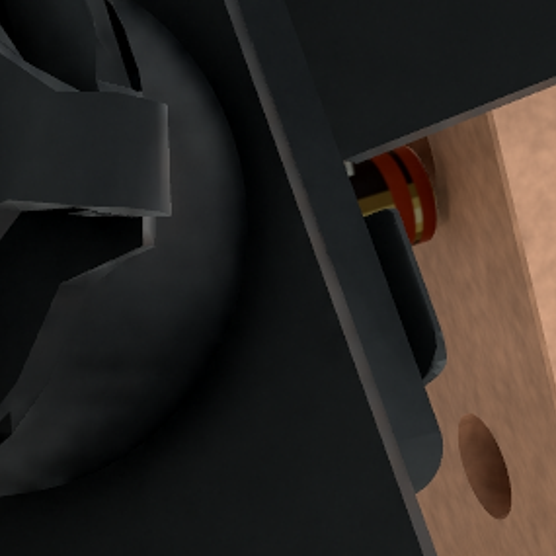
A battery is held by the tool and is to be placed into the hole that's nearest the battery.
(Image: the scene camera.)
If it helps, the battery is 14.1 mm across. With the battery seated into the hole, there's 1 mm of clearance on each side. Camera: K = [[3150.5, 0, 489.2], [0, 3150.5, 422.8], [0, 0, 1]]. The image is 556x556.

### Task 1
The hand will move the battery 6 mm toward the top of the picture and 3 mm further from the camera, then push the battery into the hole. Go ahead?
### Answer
Yes. It's already straight, so go ahead.
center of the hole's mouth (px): [409, 152]
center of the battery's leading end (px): [418, 191]
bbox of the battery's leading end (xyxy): [395, 142, 441, 239]
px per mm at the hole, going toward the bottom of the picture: 7.2
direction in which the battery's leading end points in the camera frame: [0.88, -0.31, 0.36]
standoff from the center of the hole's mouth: 2 mm
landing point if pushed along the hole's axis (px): [429, 187]
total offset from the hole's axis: 6 mm
